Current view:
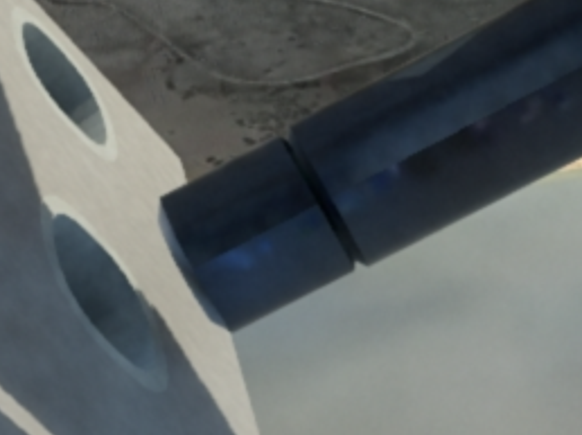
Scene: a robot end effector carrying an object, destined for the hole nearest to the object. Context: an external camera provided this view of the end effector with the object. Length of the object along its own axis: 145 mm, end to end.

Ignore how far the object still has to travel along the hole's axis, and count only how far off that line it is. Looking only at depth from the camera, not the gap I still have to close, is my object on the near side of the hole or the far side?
It's on the far side.
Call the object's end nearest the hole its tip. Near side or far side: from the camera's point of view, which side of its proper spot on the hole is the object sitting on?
Far side
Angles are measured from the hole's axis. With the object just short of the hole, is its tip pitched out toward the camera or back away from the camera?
Out toward the camera
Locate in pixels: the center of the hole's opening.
(104, 290)
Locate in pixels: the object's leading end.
(184, 270)
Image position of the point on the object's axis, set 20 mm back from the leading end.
(422, 146)
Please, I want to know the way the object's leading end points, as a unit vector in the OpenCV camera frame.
[-0.86, 0.48, 0.14]
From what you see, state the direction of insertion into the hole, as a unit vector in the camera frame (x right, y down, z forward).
[-0.77, 0.56, 0.30]
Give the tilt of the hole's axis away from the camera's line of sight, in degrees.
72
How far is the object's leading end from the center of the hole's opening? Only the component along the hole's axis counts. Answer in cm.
0.49 cm
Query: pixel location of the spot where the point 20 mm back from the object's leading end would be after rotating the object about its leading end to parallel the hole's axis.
(411, 129)
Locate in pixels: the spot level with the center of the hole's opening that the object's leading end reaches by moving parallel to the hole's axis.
(132, 303)
